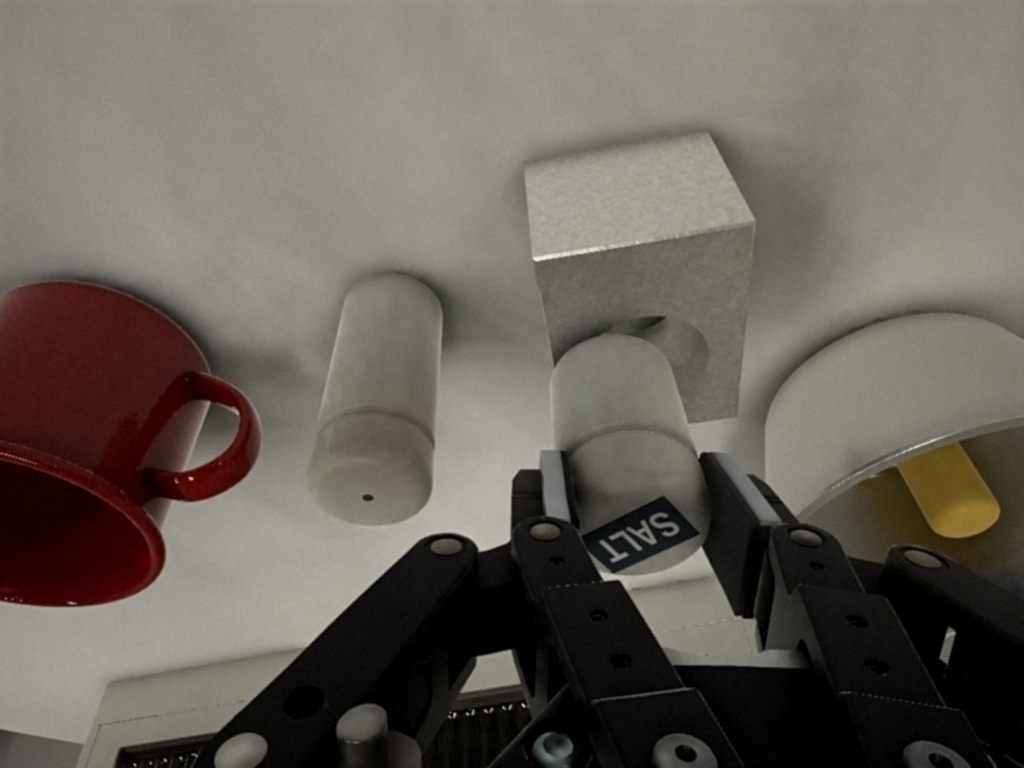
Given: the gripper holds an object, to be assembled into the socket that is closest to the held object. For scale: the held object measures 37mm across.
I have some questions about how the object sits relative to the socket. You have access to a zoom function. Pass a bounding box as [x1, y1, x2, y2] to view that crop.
[370, 220, 800, 650]
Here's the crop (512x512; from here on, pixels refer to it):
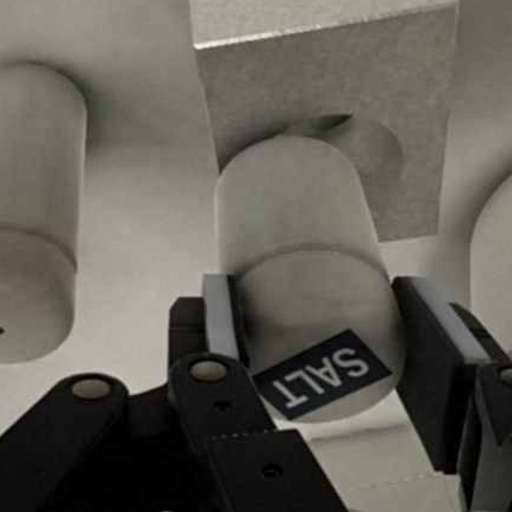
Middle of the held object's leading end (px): (286, 191)
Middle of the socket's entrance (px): (327, 172)
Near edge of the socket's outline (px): (316, 116)
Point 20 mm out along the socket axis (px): (341, 229)
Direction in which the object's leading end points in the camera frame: [0.01, -0.61, 0.79]
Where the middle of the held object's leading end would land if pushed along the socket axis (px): (283, 180)
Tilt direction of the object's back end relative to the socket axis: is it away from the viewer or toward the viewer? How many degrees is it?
8° toward
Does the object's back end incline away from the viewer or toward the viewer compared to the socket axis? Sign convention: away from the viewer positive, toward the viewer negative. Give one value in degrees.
-8
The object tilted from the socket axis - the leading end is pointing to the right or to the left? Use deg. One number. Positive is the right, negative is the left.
0
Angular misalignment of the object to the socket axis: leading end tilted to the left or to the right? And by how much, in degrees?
0°
